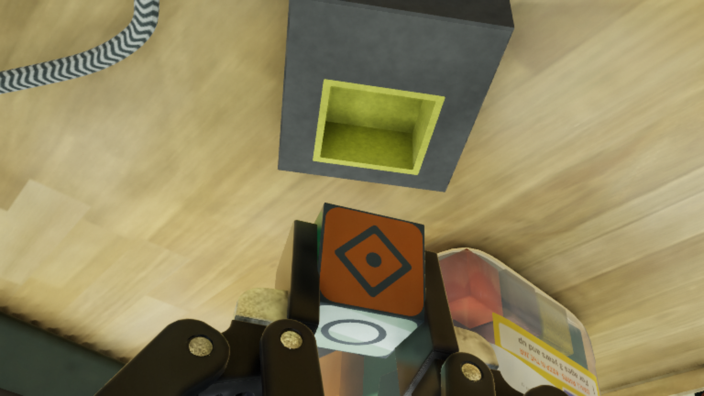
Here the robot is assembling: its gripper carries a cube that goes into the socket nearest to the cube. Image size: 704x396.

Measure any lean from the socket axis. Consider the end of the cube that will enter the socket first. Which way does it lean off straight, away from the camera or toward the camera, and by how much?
Toward the camera, 3°
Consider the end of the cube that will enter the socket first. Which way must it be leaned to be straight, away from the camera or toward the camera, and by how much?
Away from the camera, 3°
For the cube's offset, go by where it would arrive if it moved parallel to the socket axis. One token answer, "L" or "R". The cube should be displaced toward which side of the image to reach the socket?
R
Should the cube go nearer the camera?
Yes
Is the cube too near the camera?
No
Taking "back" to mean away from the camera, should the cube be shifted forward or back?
forward
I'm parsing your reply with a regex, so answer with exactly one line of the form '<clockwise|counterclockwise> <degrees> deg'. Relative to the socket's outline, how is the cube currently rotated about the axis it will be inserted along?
clockwise 10 deg
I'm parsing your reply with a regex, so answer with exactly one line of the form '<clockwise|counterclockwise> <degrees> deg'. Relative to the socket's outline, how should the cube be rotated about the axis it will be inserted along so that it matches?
counterclockwise 10 deg
